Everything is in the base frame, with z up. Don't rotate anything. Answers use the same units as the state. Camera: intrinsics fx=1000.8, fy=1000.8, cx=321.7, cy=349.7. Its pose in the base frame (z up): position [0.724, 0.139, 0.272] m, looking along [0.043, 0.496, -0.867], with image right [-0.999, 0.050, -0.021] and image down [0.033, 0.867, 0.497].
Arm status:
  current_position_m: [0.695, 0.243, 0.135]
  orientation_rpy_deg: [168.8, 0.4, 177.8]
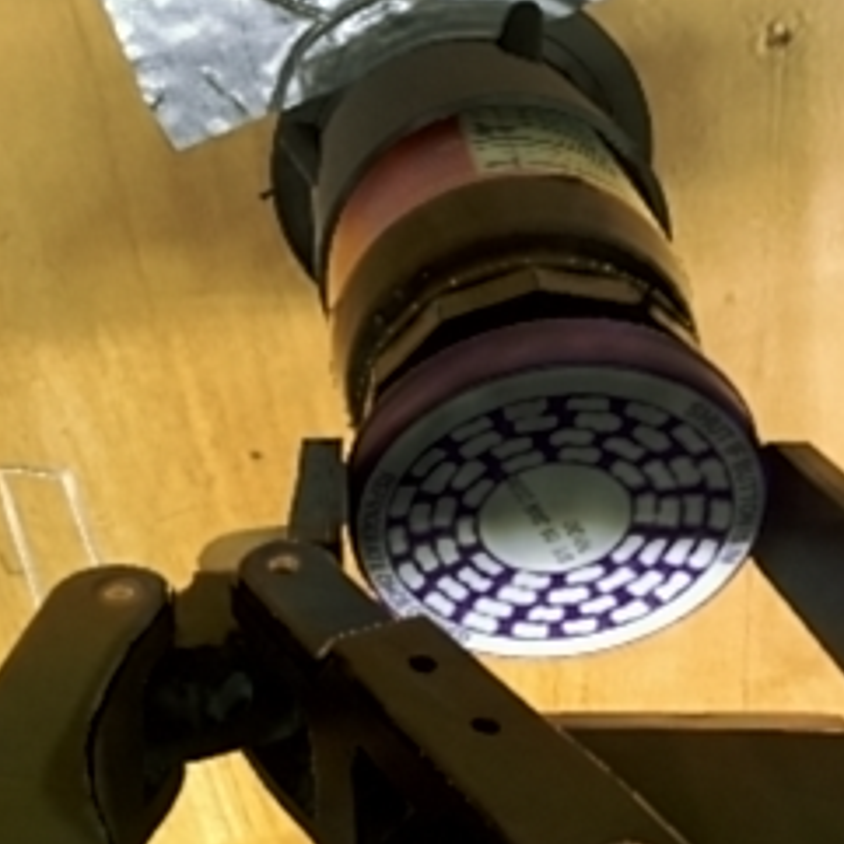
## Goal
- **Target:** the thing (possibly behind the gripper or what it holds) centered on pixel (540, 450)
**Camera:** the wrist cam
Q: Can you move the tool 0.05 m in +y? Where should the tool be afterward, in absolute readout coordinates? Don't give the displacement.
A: [0.695, 0.293, 0.135]

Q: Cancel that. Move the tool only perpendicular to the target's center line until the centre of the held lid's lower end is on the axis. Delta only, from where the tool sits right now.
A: [0.000, -0.003, 0.000]
